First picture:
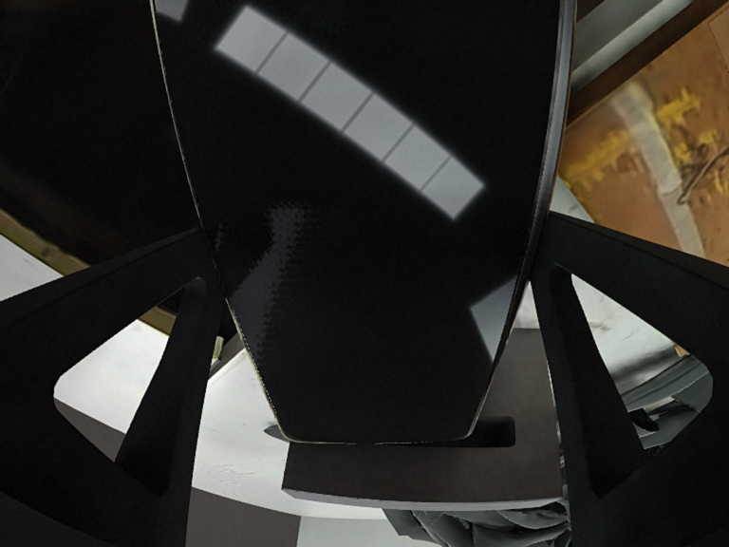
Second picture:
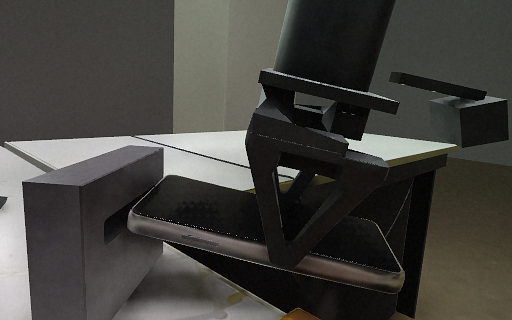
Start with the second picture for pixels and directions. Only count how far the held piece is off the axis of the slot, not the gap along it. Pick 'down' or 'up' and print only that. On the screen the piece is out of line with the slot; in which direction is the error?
up
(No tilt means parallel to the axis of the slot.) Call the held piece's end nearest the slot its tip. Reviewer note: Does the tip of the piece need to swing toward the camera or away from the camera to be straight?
The tip needs to swing 4° away from the camera.
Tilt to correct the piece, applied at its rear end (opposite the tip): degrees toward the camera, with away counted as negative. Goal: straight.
4°
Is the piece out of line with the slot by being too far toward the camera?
No
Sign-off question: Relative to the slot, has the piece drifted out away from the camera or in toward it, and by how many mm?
Out away from the camera, 18 mm
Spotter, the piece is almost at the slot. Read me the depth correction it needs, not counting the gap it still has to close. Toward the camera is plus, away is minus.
+18 mm
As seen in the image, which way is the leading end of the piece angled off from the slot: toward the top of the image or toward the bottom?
top
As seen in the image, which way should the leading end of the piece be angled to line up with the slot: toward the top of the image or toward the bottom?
bottom
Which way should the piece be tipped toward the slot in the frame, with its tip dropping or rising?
dropping
